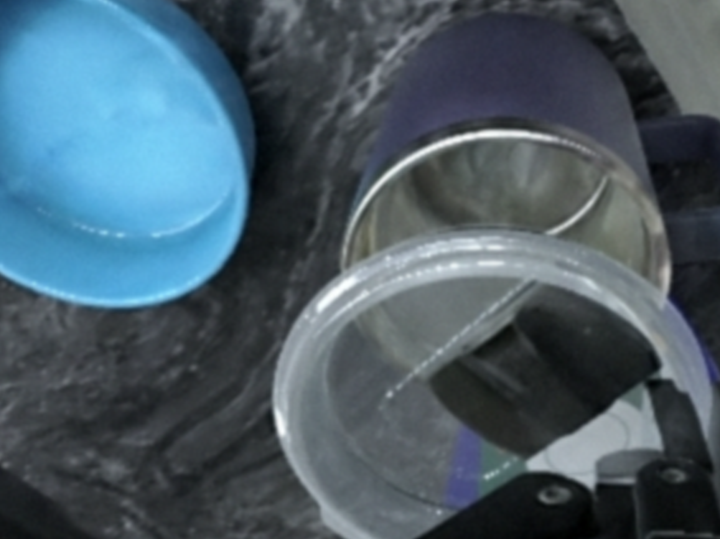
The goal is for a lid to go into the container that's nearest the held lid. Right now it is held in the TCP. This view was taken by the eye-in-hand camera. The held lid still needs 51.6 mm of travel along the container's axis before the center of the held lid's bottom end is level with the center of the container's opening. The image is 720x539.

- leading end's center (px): (494, 382)
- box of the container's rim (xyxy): [353, 143, 658, 399]
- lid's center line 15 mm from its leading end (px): (492, 428)
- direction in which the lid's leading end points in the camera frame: [0.01, -0.60, 0.80]
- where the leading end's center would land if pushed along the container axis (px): (499, 257)
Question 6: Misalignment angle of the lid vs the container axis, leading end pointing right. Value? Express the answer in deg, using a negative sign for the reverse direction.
0
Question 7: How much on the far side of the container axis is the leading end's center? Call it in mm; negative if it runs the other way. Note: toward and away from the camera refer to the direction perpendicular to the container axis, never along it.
-8.8
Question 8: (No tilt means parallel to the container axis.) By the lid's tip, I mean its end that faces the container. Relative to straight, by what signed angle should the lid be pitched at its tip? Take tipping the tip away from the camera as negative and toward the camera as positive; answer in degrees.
+2°
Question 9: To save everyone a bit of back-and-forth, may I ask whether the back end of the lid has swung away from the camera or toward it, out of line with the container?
Toward
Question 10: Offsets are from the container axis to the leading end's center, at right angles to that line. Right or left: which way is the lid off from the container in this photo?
It's off to the left.
